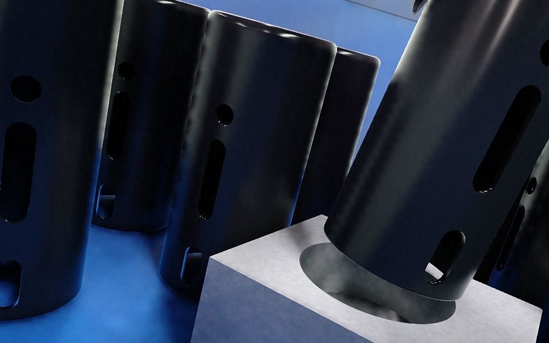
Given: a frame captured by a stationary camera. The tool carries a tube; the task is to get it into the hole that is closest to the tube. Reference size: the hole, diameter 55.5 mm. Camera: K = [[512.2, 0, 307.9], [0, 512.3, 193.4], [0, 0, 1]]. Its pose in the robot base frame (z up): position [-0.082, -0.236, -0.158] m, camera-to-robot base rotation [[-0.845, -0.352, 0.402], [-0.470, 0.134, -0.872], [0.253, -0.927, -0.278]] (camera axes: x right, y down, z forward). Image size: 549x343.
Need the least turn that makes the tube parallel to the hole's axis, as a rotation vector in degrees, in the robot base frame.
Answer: [-6, 6, 0]

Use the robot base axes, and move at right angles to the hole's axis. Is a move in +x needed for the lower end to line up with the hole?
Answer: Yes

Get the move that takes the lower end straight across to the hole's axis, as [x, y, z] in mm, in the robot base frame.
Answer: [2.2, 2.5, 0.0]

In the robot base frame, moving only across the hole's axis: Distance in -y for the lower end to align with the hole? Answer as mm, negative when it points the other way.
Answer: -2.5
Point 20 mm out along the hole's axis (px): (394, 225)

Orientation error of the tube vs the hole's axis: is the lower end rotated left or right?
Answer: Left

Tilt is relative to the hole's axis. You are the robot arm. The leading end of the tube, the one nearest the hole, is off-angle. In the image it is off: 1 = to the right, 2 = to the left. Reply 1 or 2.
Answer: 2

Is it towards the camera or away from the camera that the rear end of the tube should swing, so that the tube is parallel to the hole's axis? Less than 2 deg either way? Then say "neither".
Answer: Towards

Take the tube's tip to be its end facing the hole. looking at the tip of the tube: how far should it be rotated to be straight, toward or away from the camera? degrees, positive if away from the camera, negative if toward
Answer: +5°
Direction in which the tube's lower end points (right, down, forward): [-0.40, 0.89, 0.22]

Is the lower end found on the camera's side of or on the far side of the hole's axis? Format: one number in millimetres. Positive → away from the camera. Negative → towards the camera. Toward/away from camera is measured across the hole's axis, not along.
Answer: 2.0

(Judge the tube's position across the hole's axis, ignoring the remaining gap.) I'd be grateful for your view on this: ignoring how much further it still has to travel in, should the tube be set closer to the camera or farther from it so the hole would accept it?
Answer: closer
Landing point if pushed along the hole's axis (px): (385, 278)
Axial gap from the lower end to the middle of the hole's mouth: 7.6 mm
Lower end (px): (391, 259)
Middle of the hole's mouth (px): (377, 277)
